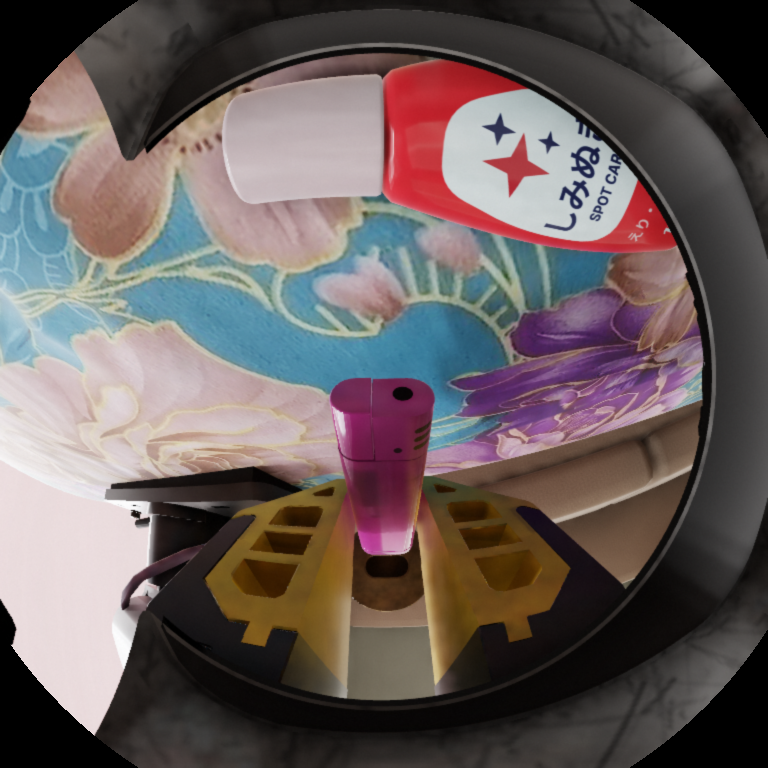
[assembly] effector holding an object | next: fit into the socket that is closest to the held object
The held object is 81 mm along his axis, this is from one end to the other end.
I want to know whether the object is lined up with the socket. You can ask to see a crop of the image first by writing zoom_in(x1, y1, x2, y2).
zoom_in(280, 430, 490, 640)
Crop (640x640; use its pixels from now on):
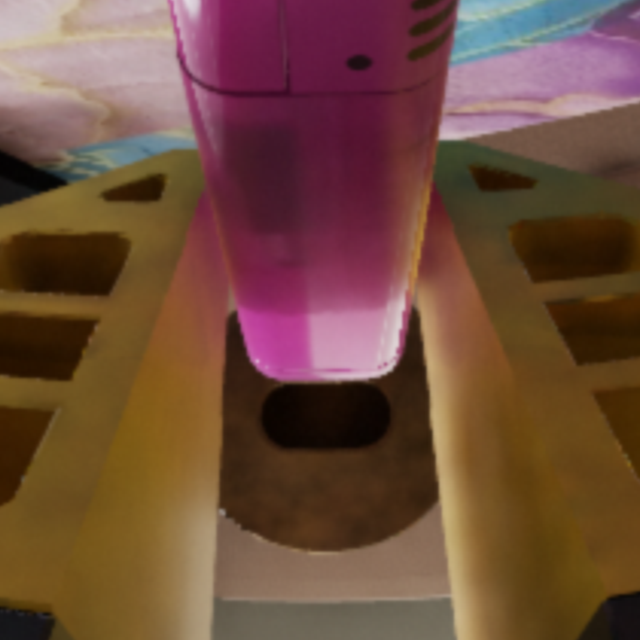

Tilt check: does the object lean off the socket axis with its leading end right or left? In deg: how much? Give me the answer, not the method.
1° right

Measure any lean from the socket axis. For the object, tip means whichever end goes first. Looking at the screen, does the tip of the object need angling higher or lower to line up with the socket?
Higher

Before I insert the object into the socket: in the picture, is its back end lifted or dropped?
Lifted

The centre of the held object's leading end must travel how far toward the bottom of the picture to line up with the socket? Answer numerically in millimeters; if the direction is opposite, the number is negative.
+10

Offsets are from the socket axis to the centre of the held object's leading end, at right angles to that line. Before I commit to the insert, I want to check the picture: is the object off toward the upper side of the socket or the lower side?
It's off toward the upper side in the picture.

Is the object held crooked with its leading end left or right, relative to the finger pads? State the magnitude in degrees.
0°

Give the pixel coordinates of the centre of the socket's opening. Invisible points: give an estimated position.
(325, 416)

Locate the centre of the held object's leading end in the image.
(325, 345)

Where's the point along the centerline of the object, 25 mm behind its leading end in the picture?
(322, 268)

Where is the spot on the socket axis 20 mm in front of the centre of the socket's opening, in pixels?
(325, 418)

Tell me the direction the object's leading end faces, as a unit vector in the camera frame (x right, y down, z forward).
[0.02, 0.75, 0.66]

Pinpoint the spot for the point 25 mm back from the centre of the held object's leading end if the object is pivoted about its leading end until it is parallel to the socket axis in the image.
(325, 331)

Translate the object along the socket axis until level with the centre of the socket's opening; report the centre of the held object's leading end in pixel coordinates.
(325, 353)

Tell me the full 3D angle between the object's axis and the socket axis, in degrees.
16
